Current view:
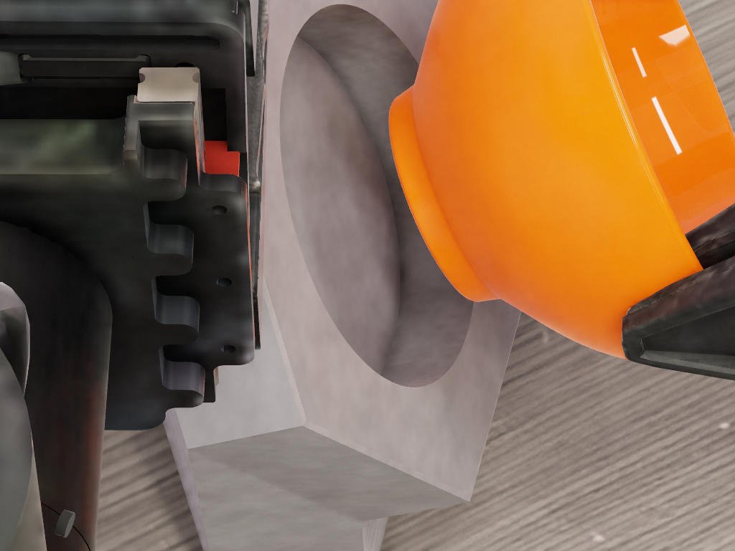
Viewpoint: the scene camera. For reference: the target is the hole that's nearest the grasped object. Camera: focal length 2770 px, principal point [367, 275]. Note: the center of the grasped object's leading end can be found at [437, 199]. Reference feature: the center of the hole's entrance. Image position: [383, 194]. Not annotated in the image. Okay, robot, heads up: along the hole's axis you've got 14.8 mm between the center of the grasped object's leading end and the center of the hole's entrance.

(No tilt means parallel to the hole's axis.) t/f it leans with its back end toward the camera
false

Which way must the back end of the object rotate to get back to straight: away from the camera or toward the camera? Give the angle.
Toward the camera, 11°

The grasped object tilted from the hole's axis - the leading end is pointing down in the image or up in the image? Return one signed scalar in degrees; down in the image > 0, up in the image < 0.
8

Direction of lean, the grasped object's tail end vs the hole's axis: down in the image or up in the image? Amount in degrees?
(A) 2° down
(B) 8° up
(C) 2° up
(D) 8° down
B

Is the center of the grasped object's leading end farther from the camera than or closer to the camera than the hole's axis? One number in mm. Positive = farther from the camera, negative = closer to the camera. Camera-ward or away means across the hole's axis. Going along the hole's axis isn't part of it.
-5

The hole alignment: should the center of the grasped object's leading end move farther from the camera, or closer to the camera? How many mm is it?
5 mm farther
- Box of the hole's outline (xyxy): [279, 4, 474, 387]
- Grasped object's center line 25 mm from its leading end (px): [541, 157]
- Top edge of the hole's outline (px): [336, 4]
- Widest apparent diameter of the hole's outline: 391 px
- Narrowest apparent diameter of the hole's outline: 177 px
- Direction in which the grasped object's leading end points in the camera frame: [-0.89, 0.35, 0.29]
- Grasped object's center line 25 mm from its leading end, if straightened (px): [539, 175]
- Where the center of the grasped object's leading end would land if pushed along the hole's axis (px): [377, 214]
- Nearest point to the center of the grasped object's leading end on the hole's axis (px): [441, 180]
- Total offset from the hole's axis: 6 mm
